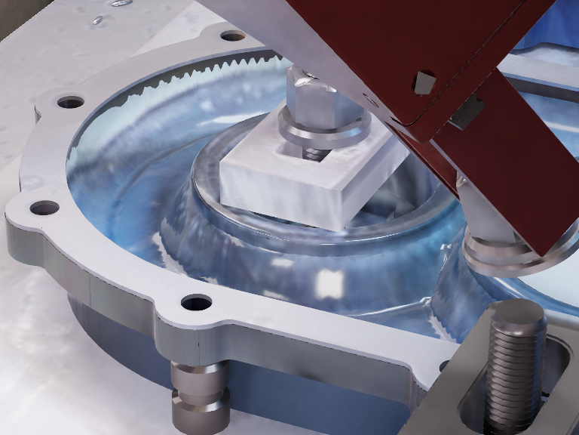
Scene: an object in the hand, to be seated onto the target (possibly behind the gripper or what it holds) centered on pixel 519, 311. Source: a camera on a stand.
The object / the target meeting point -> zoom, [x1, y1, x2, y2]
[399, 170, 579, 350]
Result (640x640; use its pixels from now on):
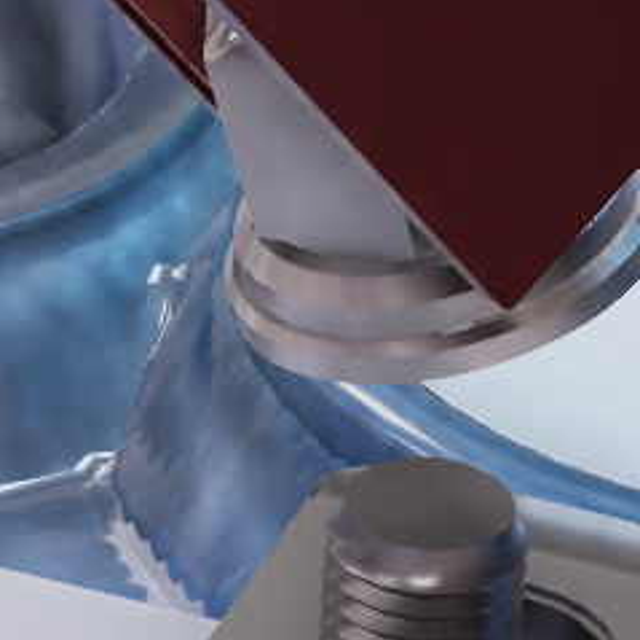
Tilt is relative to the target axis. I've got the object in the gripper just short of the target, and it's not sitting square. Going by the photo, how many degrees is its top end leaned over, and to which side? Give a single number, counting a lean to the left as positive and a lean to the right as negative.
17°
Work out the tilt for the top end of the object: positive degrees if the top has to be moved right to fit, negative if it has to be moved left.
+17°
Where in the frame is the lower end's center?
(449,253)
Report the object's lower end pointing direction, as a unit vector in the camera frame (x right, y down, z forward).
[0.29, 0.83, 0.48]
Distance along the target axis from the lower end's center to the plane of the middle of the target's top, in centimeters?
2.12 cm
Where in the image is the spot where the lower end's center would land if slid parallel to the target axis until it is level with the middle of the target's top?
(431,503)
